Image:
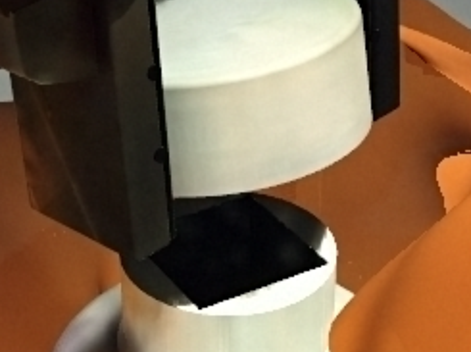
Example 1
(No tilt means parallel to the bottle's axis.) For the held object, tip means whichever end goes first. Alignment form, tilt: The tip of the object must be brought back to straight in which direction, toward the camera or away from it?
The tip must be brought back 7° away from the camera.

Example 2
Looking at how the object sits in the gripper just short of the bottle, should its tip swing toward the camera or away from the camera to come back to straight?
Its tip should swing 7° away from the camera.

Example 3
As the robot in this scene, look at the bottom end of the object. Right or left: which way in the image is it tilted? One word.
right
